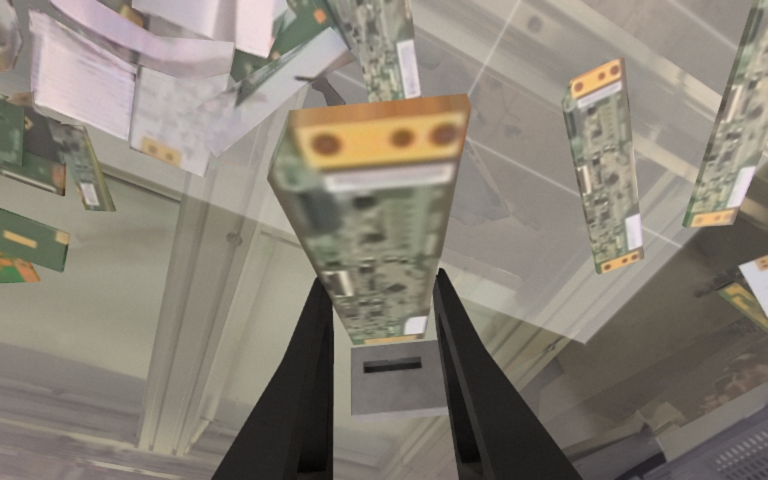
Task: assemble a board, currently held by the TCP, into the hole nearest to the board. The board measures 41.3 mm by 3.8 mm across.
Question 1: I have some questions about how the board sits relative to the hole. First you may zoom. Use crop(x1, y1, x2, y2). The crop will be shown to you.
crop(220, 50, 580, 410)
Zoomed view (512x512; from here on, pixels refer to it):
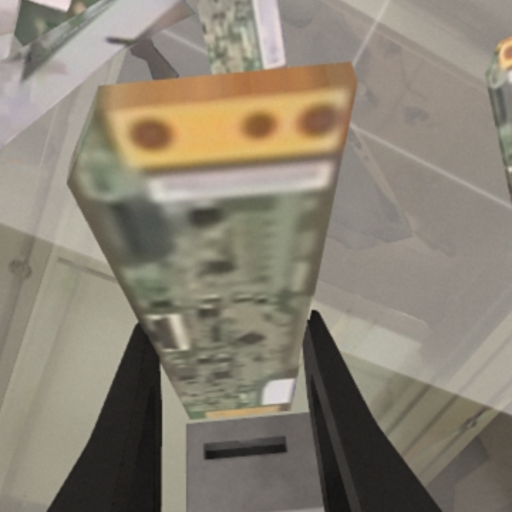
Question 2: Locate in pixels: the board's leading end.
[240, 410]
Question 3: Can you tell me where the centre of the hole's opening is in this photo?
[245, 447]
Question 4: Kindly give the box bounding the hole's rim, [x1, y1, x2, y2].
[203, 435, 287, 460]
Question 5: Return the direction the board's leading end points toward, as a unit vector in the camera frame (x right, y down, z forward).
[0.05, 0.50, 0.86]
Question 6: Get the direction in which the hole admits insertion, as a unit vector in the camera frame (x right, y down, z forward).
[0.07, 0.61, 0.79]
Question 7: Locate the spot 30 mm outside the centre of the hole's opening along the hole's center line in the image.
[242, 429]
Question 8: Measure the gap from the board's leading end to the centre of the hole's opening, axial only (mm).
82
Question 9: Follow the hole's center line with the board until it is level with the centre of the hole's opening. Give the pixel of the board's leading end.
[248, 467]
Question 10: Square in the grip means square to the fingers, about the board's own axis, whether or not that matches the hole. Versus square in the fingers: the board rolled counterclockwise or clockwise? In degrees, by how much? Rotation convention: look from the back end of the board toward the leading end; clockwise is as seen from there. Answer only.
1° counterclockwise
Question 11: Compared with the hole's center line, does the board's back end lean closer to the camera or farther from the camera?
closer
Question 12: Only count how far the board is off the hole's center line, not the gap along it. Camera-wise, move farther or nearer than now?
Farther
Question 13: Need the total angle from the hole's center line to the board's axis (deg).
8
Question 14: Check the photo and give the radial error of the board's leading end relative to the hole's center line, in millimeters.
11
